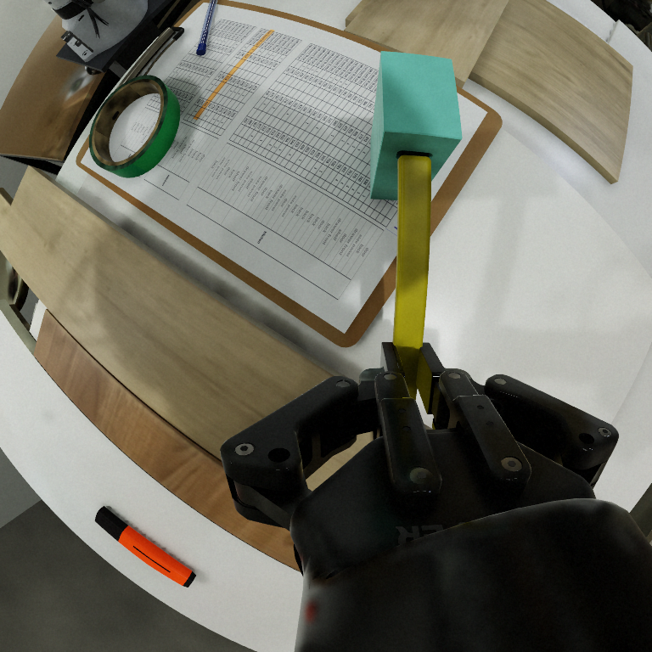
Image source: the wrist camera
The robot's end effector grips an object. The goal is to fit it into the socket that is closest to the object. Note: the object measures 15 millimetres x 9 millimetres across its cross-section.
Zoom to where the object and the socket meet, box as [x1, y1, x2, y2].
[350, 110, 520, 280]
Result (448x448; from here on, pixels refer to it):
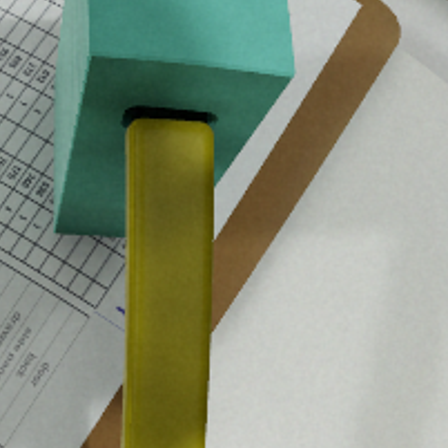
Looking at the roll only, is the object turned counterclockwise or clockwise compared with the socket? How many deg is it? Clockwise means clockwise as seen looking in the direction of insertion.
0 deg
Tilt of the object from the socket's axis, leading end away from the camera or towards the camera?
towards
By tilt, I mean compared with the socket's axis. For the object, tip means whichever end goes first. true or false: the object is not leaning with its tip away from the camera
true
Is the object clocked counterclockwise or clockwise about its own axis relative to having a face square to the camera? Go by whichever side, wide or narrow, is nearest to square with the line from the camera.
clockwise
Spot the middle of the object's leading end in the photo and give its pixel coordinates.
(169, 121)
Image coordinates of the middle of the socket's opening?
(169, 121)
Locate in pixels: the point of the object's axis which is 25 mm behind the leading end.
(169, 260)
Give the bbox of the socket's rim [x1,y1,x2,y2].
[118, 104, 221, 136]
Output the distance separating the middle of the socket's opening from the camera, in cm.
16.0 cm
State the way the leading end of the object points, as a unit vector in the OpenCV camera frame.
[-0.01, -0.94, -0.34]
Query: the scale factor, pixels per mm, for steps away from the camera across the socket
2.3
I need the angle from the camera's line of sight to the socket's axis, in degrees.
65
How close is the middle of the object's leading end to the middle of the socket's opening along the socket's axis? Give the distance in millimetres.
1 mm
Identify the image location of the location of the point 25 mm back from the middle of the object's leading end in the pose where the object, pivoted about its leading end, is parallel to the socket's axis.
(172, 255)
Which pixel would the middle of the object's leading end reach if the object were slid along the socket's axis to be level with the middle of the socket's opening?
(169, 116)
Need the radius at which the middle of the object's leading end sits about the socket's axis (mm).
2
